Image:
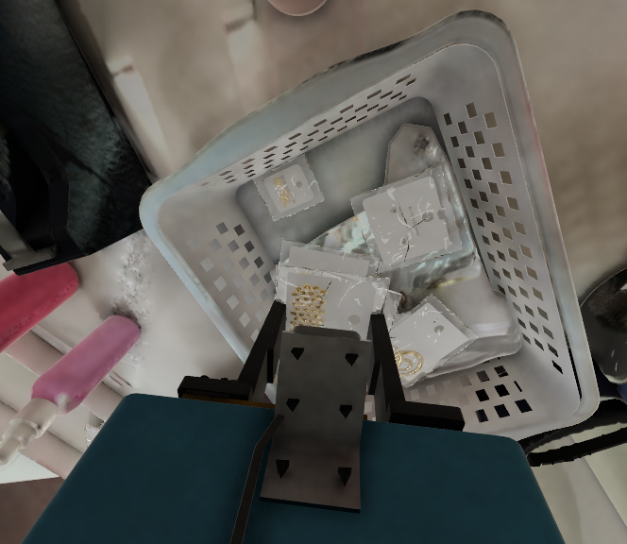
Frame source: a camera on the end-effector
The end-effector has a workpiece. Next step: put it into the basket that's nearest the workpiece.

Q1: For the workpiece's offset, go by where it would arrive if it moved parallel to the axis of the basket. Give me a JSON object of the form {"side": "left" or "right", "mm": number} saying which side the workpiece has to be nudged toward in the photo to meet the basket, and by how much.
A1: {"side": "right", "mm": 30.2}
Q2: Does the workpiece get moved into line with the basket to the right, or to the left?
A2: right
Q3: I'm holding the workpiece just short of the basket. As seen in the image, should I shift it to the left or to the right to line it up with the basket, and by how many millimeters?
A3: To the right, 30.2 mm
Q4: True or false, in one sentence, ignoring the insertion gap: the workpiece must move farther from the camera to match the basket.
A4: True, it must move farther from the camera.
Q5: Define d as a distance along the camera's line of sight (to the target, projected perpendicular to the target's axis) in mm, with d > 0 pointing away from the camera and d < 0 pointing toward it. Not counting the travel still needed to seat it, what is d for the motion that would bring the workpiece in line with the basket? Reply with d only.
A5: 4.8
